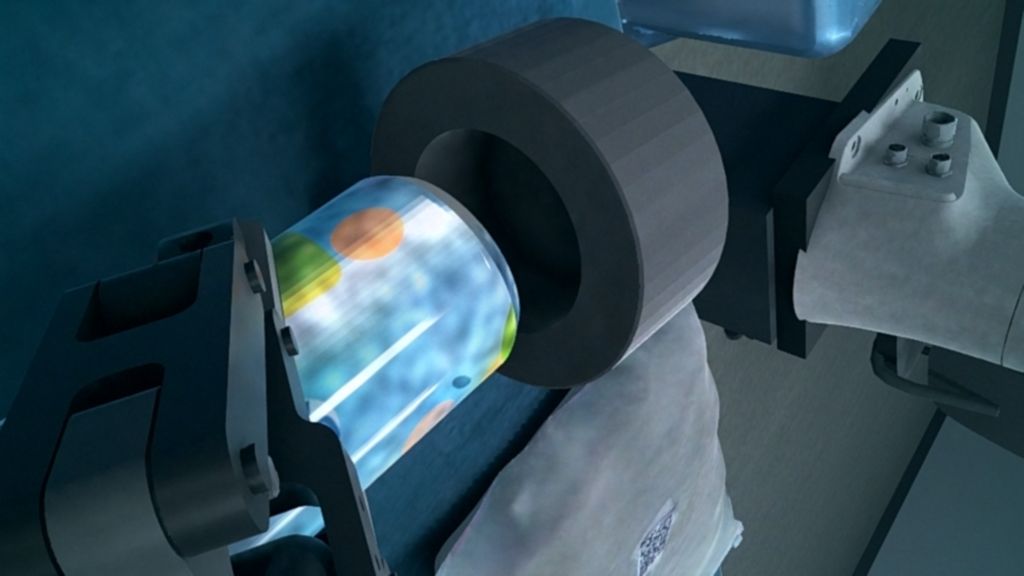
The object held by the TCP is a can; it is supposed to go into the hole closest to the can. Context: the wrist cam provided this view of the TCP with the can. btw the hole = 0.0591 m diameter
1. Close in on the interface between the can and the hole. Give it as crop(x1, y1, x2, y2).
crop(230, 0, 700, 470)
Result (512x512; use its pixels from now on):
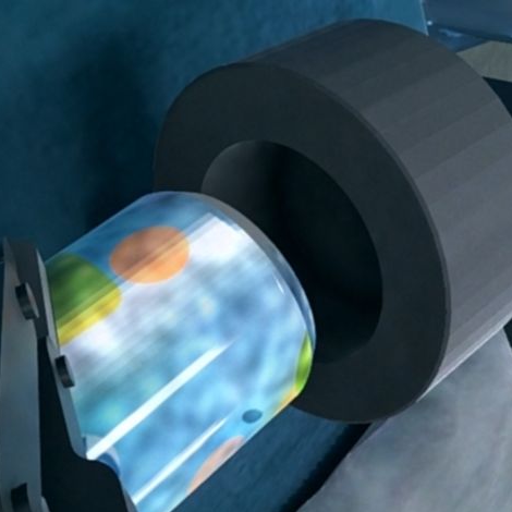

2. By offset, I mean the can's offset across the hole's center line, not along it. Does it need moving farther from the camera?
Yes.

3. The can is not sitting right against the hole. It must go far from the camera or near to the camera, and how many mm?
Far from the camera, by 8 mm.

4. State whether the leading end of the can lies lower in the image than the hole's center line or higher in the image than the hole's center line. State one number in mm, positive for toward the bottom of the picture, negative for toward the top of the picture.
0

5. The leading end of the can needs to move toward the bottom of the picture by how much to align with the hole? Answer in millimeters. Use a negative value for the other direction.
0

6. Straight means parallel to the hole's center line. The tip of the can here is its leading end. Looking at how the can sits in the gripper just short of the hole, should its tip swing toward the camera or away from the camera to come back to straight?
Its tip should swing 7° away from the camera.

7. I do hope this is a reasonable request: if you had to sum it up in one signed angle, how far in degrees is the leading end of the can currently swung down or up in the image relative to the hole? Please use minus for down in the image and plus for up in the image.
+6°

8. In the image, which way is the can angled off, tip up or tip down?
Tip up
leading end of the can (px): [234, 285]
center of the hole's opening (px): [284, 256]
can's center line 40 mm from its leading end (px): [98, 393]
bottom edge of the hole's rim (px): [346, 359]
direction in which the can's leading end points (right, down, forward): [0.65, -0.56, 0.52]
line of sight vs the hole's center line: 50 degrees
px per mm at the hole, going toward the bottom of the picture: 4.1
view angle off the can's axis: 61 degrees
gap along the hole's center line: 23 mm
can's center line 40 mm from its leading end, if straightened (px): [94, 370]
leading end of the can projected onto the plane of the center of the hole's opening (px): [302, 244]
